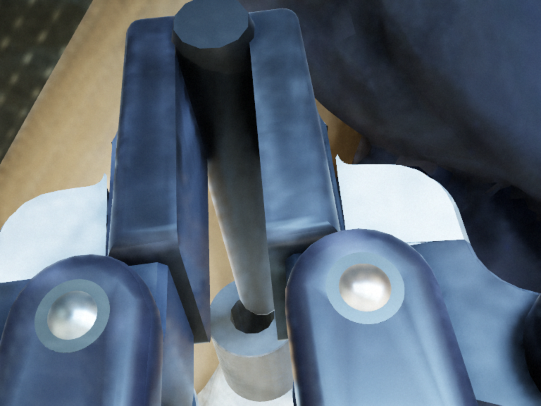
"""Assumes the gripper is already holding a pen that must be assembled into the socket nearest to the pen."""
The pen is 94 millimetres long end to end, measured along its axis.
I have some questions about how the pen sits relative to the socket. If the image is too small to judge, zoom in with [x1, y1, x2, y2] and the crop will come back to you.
[160, 110, 400, 350]
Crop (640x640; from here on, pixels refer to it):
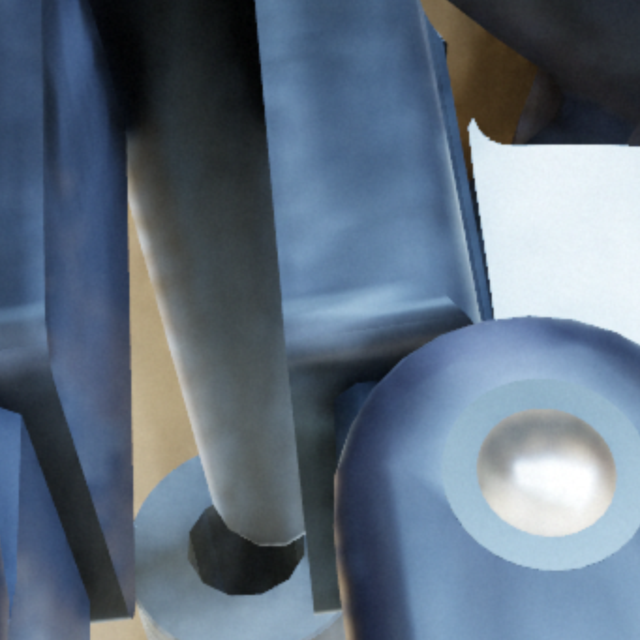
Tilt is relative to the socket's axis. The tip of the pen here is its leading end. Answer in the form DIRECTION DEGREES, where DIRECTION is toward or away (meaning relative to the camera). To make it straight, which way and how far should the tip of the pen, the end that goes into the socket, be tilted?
toward 11
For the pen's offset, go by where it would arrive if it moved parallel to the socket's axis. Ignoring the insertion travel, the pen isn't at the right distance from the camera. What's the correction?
Move it farther from the camera.
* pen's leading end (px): (272, 502)
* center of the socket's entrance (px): (246, 543)
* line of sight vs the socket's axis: 31°
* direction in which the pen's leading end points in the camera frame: [0.05, 0.49, 0.87]
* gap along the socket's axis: 7.7 mm
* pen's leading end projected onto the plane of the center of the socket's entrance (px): (279, 542)
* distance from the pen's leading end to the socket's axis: 3.4 mm
